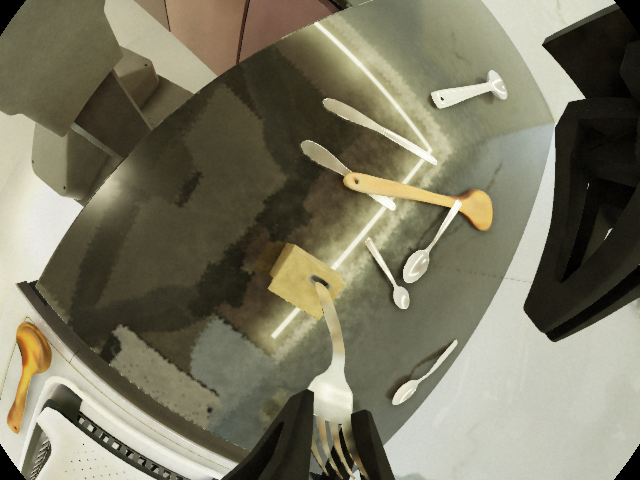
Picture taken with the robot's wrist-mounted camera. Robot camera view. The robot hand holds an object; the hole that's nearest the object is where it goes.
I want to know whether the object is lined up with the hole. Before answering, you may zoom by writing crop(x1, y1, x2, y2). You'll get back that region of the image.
crop(270, 230, 370, 330)
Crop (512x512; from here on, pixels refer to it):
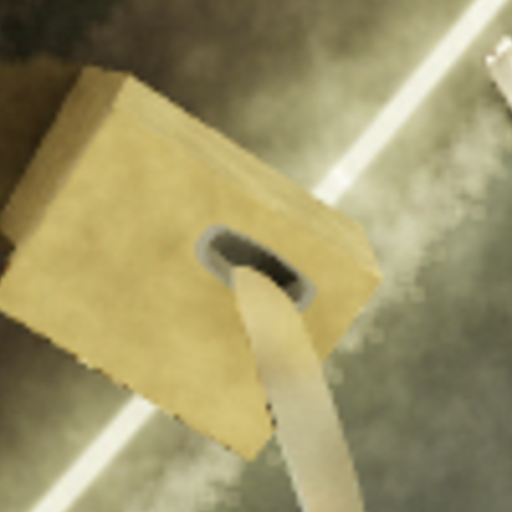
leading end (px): (258,275)
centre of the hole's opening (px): (255,271)
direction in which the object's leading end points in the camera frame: [-0.06, -0.19, 0.98]
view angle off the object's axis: 21°
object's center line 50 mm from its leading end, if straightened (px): (270,389)
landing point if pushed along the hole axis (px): (258,271)
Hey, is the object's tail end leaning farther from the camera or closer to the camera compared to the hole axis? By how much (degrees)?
farther, 4°
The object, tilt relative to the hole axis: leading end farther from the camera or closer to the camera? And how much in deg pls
closer, 4°
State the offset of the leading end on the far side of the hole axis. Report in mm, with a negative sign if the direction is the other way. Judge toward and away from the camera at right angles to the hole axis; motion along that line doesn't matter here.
+0.1
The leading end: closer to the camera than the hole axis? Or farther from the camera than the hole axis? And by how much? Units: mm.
farther, 0.1 mm
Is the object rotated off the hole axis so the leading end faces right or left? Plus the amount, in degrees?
left, 2°
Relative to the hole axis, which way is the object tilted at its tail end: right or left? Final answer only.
right
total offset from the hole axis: 0.5 mm
